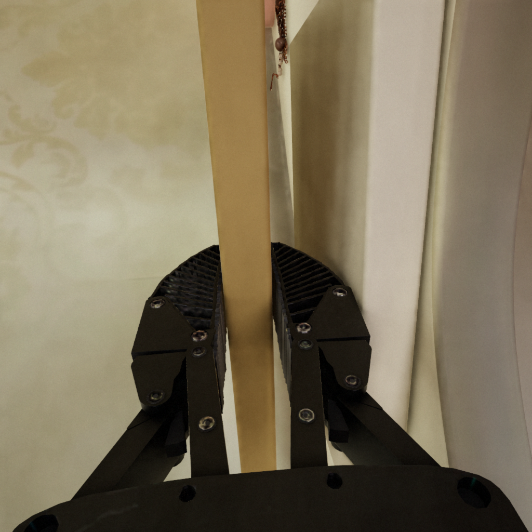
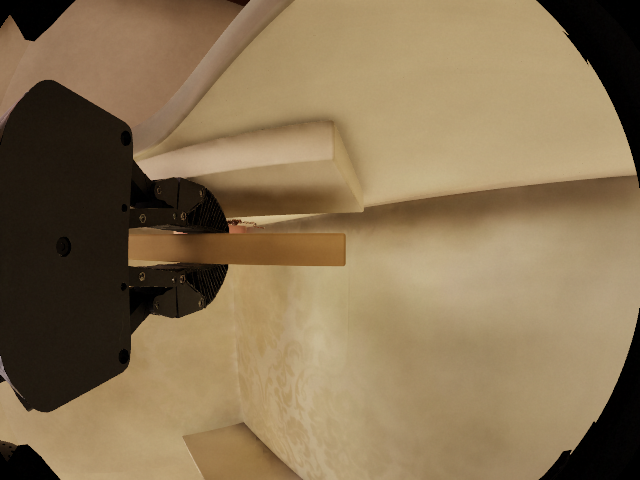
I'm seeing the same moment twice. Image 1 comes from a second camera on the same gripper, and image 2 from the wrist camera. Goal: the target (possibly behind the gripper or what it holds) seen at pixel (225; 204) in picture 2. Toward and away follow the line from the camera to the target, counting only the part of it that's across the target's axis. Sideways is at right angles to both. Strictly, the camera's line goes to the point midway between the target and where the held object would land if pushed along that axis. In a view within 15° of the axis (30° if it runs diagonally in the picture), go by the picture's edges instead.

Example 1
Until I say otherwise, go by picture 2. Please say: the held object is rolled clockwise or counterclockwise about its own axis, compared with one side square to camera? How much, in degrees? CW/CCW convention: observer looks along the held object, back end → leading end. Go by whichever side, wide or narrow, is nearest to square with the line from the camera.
counterclockwise, 25 degrees

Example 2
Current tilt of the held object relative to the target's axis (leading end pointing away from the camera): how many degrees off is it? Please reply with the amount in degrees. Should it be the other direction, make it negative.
-1

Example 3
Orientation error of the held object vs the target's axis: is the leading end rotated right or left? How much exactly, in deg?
0 degrees

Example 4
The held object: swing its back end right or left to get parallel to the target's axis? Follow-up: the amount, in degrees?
0 degrees

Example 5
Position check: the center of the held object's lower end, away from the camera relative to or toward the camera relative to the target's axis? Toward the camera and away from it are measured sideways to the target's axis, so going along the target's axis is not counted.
away

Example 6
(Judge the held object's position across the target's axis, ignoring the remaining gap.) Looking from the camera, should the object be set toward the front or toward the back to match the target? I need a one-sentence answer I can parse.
It should be set toward the front.

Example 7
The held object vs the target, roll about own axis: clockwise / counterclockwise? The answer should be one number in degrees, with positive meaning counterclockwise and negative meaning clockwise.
-9
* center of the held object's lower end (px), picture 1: [260, 228]
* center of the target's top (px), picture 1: [315, 243]
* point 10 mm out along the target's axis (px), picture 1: [296, 244]
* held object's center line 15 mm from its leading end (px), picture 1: [233, 229]
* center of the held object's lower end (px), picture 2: [227, 238]
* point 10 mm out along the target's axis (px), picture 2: [224, 216]
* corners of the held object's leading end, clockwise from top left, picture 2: [87, 235], [345, 232], [344, 240], [182, 240]
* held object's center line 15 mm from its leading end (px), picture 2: [227, 255]
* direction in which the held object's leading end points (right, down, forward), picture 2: [0.00, -1.00, 0.03]
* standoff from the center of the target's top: 27.5 mm
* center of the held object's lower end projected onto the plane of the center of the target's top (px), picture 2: [228, 207]
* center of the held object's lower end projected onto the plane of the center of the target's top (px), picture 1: [309, 224]

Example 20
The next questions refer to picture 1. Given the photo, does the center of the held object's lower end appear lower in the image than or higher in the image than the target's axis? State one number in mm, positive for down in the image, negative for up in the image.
-10.0

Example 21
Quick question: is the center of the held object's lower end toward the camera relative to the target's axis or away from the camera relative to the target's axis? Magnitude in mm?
away, 12.8 mm

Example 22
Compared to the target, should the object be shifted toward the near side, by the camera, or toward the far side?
Toward the near side, 12.8 mm.
